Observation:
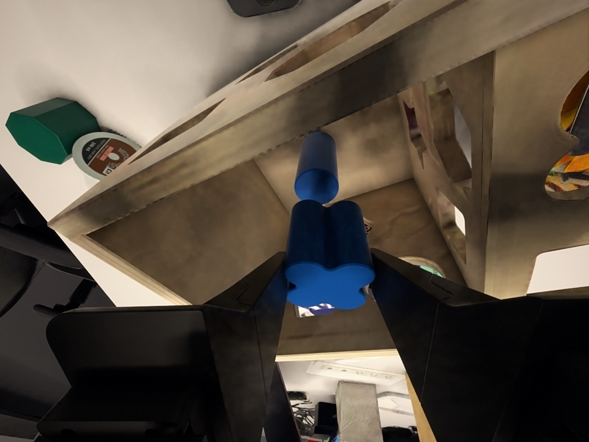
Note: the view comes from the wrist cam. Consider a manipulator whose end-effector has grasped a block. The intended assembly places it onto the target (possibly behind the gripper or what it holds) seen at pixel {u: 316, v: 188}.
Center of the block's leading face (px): (324, 225)
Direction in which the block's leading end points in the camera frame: [0.07, -0.68, 0.73]
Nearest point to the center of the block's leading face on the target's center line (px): (314, 221)
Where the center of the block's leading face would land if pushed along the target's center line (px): (325, 192)
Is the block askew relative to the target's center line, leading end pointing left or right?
Left
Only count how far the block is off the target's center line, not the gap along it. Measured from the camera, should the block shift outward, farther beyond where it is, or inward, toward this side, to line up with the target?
Inward
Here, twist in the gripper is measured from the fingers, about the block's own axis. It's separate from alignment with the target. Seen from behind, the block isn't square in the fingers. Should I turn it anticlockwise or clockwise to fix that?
anticlockwise
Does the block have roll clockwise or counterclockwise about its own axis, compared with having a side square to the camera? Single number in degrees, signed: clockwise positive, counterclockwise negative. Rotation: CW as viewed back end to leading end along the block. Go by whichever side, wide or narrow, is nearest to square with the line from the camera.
+5
